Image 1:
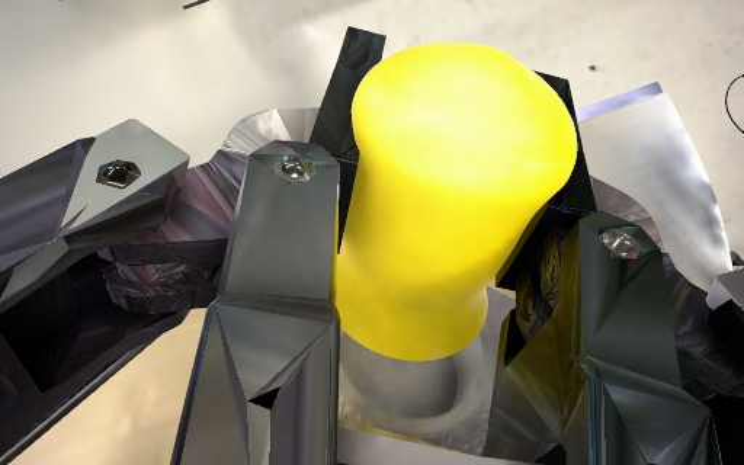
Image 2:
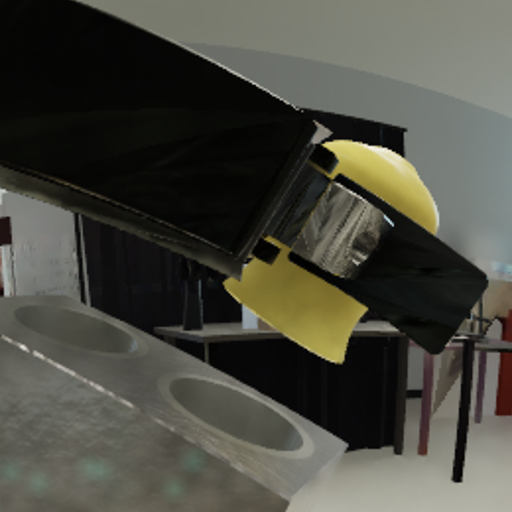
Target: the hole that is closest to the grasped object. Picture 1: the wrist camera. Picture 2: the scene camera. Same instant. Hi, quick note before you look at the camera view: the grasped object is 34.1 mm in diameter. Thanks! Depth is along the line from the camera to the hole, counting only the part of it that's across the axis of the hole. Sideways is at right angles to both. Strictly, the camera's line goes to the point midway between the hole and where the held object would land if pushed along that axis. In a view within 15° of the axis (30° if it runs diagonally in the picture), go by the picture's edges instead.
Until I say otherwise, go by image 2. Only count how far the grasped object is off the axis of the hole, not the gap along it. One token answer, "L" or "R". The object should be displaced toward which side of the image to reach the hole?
L

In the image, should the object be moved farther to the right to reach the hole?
No

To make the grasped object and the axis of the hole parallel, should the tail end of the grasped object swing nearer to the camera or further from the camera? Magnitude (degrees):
0 degrees

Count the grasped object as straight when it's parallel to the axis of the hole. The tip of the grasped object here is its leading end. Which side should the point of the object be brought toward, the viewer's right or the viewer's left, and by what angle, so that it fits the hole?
The viewer's right, 9°

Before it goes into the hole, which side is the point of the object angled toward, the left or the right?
It's angled toward the left.

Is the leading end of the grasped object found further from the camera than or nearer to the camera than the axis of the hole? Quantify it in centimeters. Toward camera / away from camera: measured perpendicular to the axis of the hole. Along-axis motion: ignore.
Further, 0.64 cm

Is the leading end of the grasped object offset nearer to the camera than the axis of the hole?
No
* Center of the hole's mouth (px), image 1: x=410, y=342
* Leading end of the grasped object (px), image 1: x=404, y=285
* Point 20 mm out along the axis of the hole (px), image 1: x=430, y=305
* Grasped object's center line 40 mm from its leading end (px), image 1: x=465, y=119
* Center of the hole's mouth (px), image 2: x=237, y=411
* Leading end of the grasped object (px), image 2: x=283, y=322
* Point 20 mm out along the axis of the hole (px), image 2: x=271, y=338
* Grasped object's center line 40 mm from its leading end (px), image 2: x=377, y=189
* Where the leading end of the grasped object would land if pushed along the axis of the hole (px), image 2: x=243, y=406
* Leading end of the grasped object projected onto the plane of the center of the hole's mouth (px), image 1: x=385, y=332
